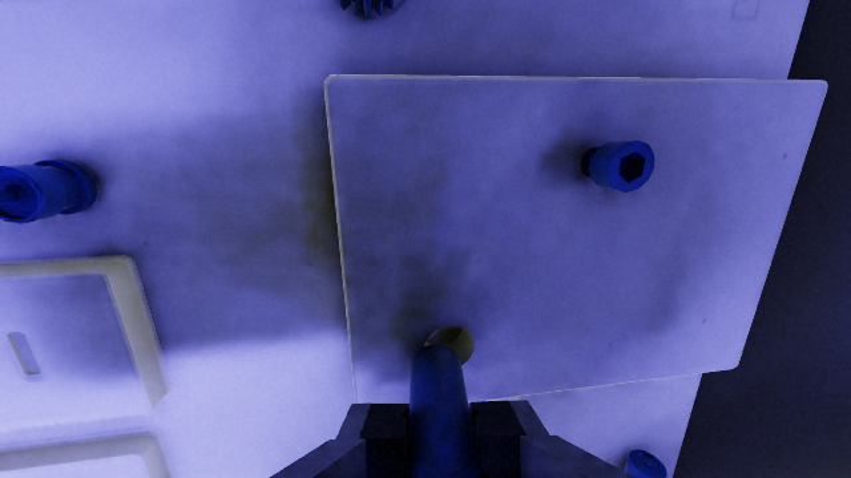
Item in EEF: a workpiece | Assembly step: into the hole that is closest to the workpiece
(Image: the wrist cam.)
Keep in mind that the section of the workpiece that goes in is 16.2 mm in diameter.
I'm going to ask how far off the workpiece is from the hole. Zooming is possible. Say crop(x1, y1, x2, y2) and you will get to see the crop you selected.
crop(320, 248, 550, 478)
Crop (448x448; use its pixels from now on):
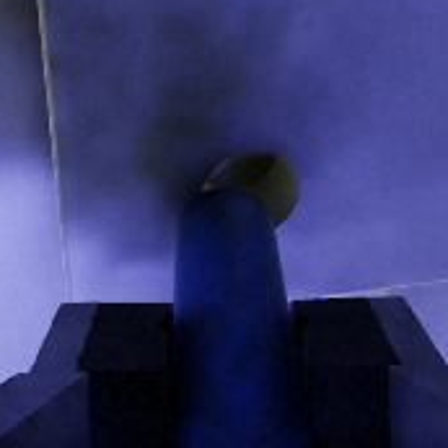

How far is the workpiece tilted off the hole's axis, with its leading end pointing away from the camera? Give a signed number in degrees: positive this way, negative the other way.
2.6

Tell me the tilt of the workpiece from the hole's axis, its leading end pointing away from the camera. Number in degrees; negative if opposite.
2.6

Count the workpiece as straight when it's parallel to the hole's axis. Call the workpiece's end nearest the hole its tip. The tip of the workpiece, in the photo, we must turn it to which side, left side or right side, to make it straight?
left

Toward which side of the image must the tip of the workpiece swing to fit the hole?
Left

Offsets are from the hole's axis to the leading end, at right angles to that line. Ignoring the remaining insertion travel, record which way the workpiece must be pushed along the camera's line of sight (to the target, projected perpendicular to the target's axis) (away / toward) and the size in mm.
Toward, 2.6 mm
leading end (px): (225, 226)
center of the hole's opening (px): (251, 195)
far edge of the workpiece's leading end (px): (237, 265)
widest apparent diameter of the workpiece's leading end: 97 px
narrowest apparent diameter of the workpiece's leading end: 82 px
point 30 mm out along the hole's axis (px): (302, 343)
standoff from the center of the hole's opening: 2.3 mm
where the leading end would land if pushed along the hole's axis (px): (223, 218)
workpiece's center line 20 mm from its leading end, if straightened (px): (251, 323)
